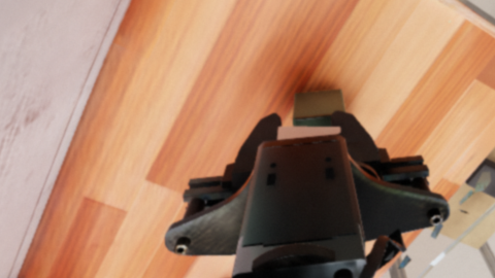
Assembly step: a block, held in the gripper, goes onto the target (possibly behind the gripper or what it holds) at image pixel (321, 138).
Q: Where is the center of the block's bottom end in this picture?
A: (308, 150)
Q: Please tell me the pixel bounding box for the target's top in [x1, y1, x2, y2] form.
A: [291, 113, 349, 162]
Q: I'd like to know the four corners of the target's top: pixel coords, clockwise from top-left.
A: (291, 118), (347, 113), (349, 157), (297, 162)
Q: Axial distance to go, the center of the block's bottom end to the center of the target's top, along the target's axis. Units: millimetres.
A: 19.6 mm
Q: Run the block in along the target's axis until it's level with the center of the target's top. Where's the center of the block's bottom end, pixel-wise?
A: (308, 127)
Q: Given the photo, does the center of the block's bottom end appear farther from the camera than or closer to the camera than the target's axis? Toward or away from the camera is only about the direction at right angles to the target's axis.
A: Closer
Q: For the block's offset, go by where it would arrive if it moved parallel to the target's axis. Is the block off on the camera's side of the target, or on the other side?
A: the camera's side
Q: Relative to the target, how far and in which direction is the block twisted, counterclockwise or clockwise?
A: It's twisted 8° clockwise.
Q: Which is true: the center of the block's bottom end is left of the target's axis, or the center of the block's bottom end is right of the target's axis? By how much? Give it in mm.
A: Left, 7.3 mm
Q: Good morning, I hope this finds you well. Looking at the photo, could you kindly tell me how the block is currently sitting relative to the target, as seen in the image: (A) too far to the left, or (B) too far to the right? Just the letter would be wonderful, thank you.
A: A
